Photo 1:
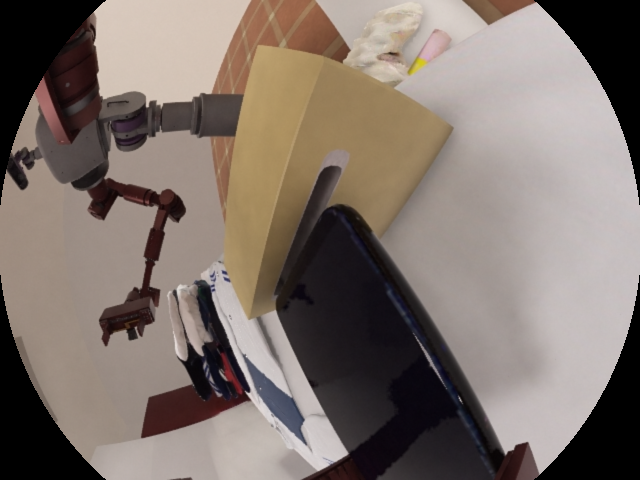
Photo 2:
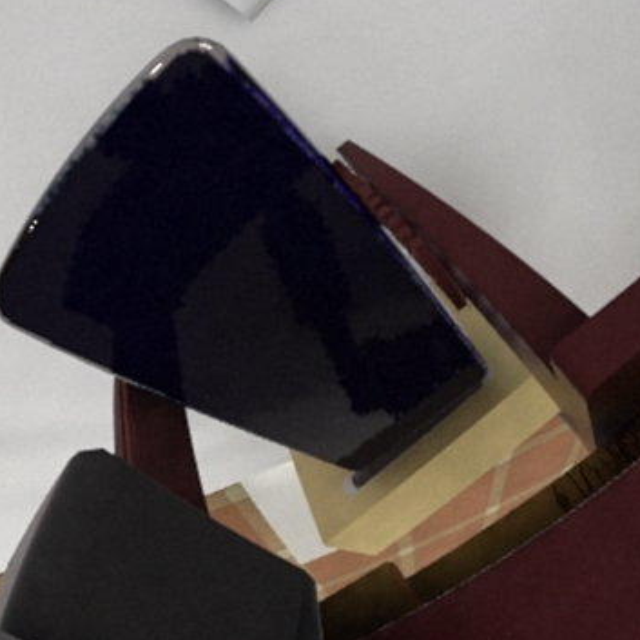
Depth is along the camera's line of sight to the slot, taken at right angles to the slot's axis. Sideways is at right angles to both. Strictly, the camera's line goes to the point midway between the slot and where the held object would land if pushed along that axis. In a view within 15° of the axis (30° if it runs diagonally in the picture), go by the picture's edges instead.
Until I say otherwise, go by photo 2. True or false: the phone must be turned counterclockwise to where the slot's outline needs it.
True

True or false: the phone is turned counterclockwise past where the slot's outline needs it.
False

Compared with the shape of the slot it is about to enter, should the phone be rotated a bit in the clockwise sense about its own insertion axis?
No

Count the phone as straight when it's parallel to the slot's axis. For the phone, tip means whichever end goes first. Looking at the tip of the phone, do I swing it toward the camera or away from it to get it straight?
Toward

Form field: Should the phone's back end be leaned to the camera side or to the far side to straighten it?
The back end should be leaned 6.4° to the far side.

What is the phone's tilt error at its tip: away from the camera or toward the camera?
The tip is off by 6.4° away from the camera.

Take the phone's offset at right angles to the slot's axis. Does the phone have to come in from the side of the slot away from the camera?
No

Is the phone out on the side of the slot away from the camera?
No

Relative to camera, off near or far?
Near

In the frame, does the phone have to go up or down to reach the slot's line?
It has to go down in the frame.

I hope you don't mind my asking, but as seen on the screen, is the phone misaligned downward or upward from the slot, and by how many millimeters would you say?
Upward, 5.8 mm
